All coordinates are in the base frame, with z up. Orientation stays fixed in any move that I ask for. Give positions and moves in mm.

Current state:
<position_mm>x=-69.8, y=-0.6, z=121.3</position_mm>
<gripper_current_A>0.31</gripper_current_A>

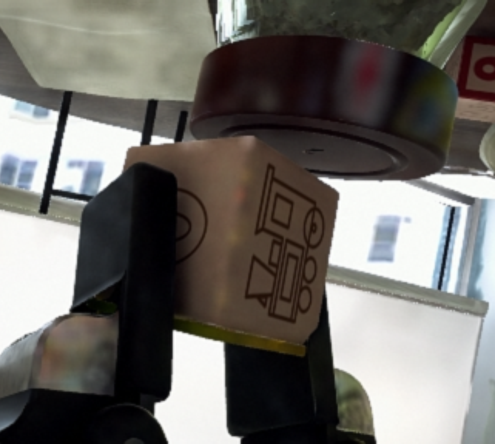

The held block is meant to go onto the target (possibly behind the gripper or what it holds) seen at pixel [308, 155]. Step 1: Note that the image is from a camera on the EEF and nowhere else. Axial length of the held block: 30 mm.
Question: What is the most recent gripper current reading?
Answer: 0.31 A

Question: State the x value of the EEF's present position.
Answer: -69.8
